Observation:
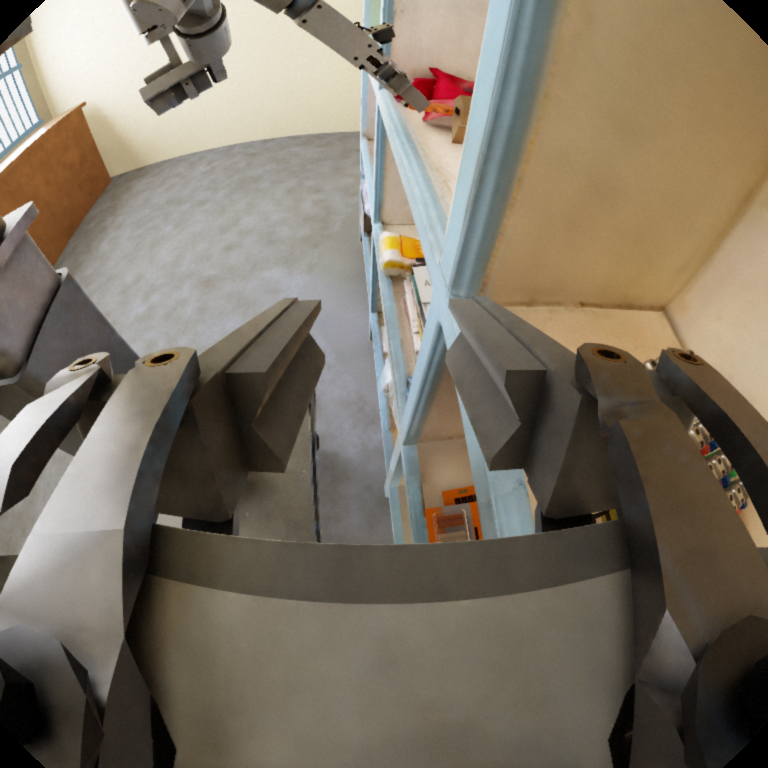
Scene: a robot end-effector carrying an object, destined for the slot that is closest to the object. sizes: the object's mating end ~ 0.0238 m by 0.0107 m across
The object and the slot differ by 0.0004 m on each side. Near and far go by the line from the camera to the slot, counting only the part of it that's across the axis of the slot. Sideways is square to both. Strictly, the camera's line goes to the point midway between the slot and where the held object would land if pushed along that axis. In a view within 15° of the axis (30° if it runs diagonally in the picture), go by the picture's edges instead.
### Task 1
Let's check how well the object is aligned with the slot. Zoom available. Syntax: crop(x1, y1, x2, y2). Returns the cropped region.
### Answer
crop(380, 70, 480, 170)
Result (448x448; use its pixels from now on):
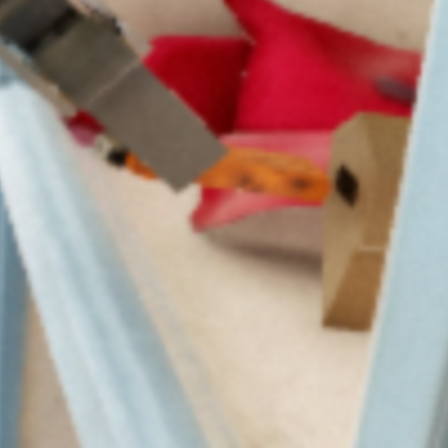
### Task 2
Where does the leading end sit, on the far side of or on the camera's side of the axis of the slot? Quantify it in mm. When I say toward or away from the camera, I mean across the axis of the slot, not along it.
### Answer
Unclear from this view: somewhere between 7.0 mm to the far side and 28.0 mm to the far side. A closer look or another angle would help.
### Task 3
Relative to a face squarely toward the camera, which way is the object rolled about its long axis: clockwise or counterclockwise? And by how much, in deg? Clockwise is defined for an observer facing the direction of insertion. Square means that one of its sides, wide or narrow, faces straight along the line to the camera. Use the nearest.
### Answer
Can't tell exactly from this view: probably between 32° clockwise and 1° counterclockwise. A closer look or another angle would help.
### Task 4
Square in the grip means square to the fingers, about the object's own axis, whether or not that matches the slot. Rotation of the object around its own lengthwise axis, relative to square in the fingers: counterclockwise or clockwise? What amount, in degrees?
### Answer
Can't tell exactly from this view: somewhere between 12° clockwise and 21° counterclockwise. I'd look again from closer, or from another side.
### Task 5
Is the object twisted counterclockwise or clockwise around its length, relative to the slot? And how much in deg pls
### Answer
Unclear from this view: probably between 25° clockwise and 9° counterclockwise. A closer look or another angle would help.
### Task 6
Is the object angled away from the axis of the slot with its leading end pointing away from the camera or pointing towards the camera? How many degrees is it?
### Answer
Away, 14°
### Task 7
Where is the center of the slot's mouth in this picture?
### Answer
[346, 185]
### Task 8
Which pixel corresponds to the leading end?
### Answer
[314, 179]
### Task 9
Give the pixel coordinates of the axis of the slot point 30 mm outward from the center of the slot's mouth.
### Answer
[259, 177]
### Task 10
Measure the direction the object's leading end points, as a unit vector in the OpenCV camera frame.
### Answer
[0.93, -0.20, 0.30]
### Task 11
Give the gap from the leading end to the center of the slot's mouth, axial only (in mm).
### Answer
7.8 mm
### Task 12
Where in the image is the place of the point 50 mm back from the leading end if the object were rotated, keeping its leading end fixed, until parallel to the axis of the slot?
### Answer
[169, 168]
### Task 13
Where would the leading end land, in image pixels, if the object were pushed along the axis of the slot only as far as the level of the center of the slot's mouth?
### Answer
[336, 182]
